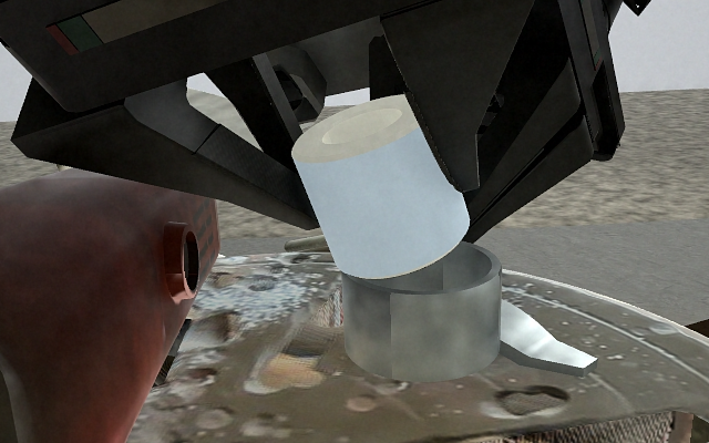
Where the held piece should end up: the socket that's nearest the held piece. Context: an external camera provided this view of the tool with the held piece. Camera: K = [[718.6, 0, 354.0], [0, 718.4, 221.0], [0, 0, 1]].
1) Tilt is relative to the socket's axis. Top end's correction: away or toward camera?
away
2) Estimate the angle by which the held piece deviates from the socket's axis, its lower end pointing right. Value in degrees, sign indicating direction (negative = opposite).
16.4
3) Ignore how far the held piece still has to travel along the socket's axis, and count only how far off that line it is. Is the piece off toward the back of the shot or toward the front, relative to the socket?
Toward the front
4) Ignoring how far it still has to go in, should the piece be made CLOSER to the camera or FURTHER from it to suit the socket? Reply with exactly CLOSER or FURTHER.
FURTHER
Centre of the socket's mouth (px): [420, 262]
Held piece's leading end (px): [402, 242]
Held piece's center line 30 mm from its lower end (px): [363, 132]
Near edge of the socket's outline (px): [422, 291]
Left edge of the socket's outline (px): [350, 263]
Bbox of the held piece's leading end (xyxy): [336, 207, 471, 283]
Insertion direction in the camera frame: [0.04, 0.95, 0.31]
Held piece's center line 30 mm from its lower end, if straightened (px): [400, 121]
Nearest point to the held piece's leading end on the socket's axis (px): [420, 240]
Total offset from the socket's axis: 4.7 mm
